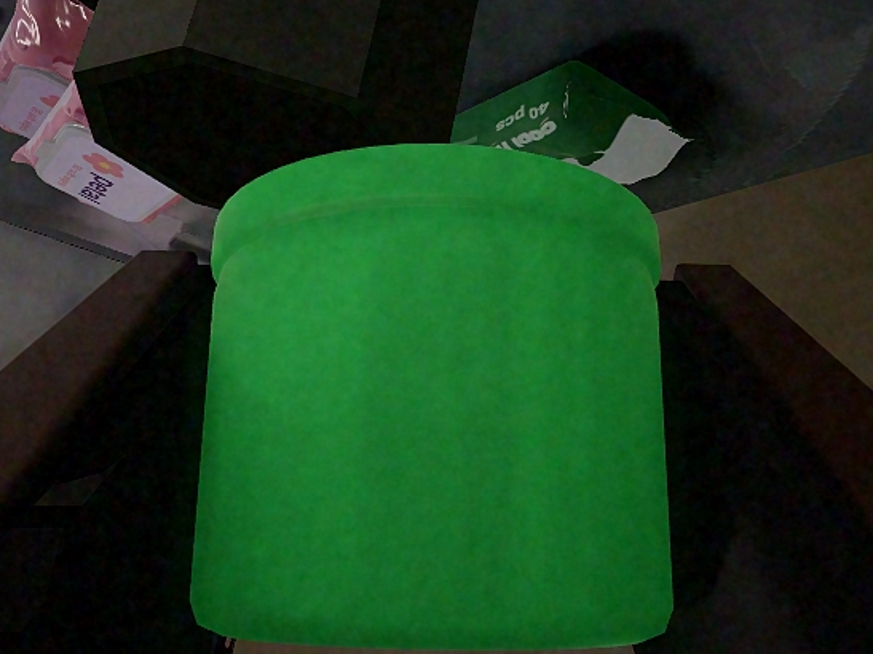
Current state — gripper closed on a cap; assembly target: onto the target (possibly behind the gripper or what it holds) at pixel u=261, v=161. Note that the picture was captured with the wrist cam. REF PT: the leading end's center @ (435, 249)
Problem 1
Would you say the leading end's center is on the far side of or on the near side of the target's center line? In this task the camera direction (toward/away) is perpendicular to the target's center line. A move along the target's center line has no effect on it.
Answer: Far side

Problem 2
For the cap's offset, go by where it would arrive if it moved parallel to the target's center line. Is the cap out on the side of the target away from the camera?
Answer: Yes

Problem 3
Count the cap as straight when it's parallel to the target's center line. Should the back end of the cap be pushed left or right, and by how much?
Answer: Left, 9°

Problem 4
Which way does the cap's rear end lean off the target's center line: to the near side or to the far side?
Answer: Near side

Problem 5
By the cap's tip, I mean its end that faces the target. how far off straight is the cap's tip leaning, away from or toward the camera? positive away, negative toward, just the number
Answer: +3°

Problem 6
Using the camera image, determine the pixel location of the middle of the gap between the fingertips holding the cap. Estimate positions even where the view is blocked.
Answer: (431, 414)

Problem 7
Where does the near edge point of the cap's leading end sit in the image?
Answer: (487, 143)

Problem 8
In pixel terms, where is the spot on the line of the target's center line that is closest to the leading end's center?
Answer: (252, 195)

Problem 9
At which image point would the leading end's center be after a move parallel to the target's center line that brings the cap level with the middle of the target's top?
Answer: (441, 217)
